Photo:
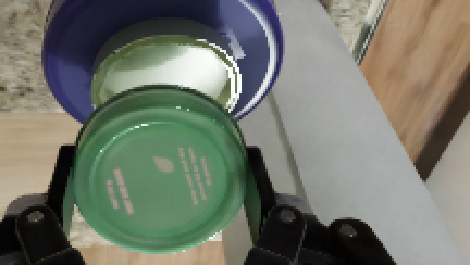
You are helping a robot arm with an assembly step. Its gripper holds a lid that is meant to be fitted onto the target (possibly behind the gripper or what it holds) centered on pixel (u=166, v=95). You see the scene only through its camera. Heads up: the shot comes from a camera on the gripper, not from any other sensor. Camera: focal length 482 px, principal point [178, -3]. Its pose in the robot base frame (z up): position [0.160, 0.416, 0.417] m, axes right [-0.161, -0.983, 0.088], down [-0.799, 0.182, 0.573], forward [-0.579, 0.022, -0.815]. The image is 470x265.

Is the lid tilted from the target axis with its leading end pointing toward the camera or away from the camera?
away

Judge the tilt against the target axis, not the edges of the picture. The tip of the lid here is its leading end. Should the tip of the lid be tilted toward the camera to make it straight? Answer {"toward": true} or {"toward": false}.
{"toward": true}

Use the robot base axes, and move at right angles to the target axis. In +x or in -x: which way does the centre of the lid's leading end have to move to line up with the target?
+x

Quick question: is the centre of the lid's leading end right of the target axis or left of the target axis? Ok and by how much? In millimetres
left, 4.9 mm

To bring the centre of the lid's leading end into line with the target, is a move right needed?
yes

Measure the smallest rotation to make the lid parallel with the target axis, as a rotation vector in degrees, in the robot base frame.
[-1, -19, 0]

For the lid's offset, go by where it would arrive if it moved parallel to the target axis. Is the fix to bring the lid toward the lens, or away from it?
Toward the lens, 12.0 mm.

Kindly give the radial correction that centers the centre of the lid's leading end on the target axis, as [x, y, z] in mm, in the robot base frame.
[11.3, -6.4, 0.0]
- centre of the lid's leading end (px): [160, 161]
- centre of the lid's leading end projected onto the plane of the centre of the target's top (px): [157, 114]
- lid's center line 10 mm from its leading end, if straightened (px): [161, 182]
